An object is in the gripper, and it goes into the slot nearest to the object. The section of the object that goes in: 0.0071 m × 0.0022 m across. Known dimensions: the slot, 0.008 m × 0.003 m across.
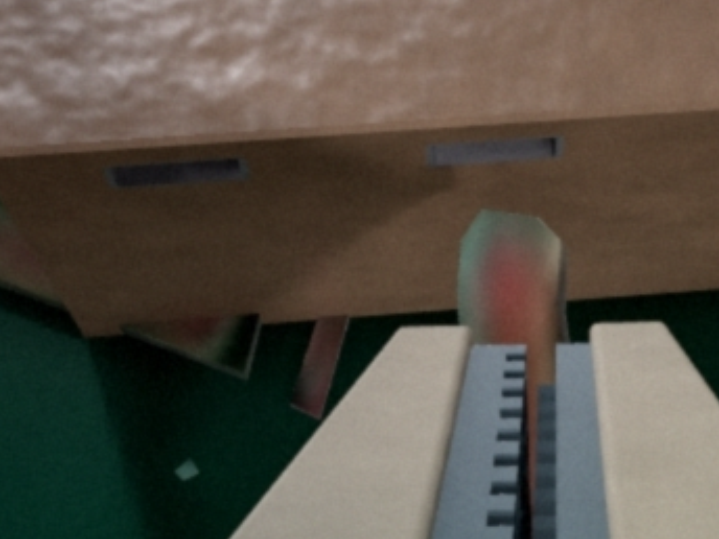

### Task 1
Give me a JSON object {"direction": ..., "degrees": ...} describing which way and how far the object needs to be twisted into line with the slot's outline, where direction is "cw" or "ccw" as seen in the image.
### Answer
{"direction": "cw", "degrees": 17}

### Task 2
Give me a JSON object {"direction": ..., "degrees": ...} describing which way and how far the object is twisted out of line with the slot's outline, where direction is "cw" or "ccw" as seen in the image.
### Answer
{"direction": "ccw", "degrees": 17}

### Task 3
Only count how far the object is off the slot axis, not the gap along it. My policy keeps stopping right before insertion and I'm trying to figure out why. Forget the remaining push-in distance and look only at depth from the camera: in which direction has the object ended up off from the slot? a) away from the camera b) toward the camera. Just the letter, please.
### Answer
b
